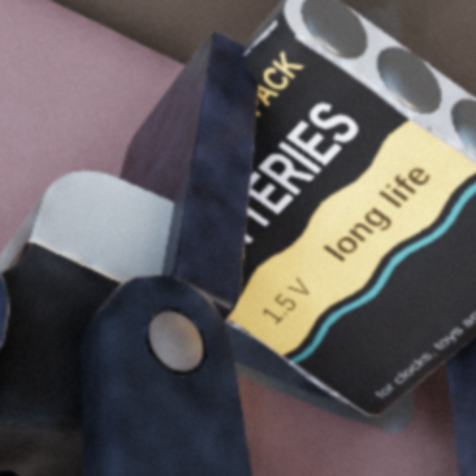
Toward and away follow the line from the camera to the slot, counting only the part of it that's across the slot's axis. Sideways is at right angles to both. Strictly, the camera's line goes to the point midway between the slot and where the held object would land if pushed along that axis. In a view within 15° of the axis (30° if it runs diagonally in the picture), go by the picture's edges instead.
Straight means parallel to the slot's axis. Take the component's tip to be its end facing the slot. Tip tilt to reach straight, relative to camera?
2.4° away from the camera.

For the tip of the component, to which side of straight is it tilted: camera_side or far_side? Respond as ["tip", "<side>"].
["tip", "camera_side"]

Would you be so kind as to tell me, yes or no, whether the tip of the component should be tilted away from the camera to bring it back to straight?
Yes

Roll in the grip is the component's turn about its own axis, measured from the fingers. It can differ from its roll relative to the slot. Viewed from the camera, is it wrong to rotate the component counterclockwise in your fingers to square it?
No

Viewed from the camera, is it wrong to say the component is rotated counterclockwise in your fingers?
Yes

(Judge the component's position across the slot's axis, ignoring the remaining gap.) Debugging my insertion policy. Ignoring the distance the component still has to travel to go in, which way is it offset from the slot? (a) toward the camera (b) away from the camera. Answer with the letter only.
b

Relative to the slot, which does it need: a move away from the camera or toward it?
toward

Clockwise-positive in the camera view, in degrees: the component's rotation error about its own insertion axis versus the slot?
11.6°
